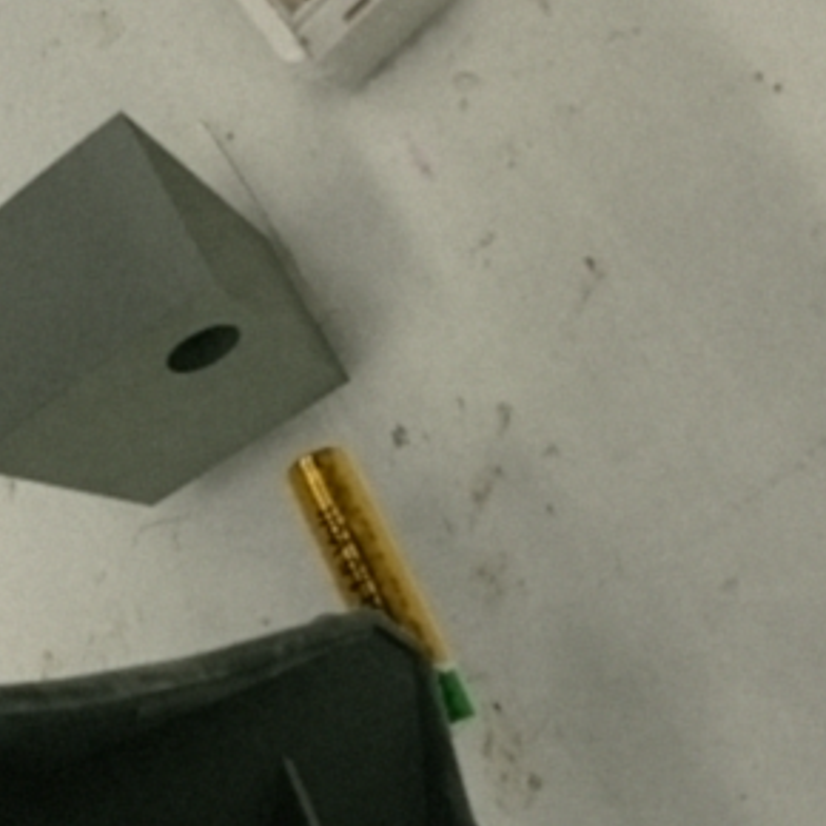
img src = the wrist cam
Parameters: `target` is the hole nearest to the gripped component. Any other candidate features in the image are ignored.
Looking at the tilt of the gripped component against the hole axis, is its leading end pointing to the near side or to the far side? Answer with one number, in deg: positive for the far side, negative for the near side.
9
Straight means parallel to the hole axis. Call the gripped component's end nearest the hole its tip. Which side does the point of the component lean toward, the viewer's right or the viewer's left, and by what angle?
The viewer's right, 2°
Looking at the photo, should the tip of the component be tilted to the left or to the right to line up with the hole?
To the left.
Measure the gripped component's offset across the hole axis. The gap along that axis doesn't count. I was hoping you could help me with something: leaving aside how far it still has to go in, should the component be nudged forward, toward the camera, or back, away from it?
back
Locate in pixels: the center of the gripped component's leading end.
[315, 465]
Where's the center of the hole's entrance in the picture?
[203, 349]
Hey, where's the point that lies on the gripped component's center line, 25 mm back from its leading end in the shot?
[388, 615]
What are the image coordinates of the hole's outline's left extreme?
[167, 368]
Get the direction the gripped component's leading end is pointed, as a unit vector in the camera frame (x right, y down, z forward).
[-0.37, -0.85, 0.38]
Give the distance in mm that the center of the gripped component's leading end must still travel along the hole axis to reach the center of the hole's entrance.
28 mm
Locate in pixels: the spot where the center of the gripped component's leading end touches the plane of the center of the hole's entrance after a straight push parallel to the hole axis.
[235, 315]
